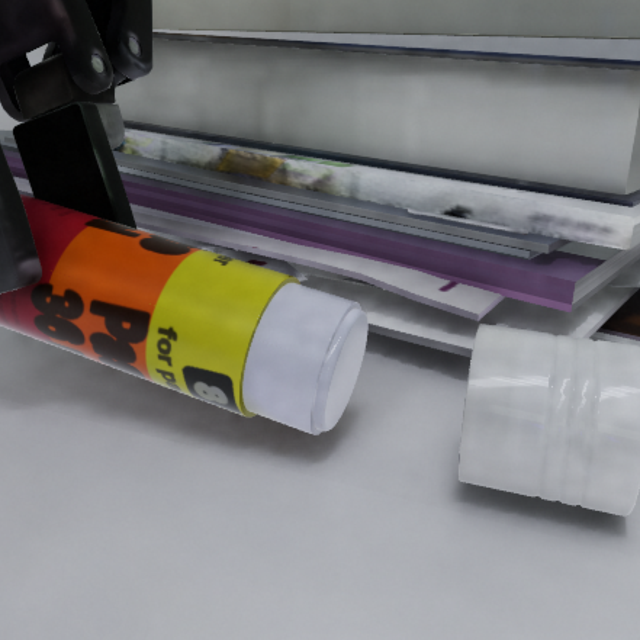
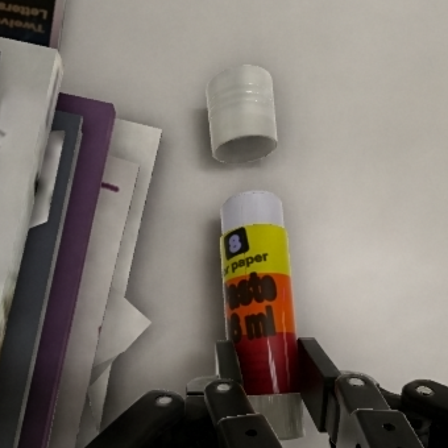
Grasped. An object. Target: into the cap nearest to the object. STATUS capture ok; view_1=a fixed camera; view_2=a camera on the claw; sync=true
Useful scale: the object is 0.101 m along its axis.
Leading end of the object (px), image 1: (347, 371)
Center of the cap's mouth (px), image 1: (470, 400)
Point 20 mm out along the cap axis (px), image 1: (366, 382)
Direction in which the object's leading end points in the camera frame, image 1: [0.92, 0.26, -0.28]
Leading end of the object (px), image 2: (250, 202)
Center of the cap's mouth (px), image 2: (244, 150)
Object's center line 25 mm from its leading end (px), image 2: (254, 257)
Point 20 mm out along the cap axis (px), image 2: (248, 195)
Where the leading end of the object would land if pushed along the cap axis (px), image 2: (245, 148)
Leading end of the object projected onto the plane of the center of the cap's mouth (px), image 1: (471, 392)
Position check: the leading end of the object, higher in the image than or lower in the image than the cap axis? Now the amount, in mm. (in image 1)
1.5 mm higher
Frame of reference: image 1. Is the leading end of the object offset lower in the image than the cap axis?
No
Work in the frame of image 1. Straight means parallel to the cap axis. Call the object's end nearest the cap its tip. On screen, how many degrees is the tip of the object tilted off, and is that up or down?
8°, down
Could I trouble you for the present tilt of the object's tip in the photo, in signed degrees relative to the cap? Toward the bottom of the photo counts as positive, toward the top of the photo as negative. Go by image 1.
+8°
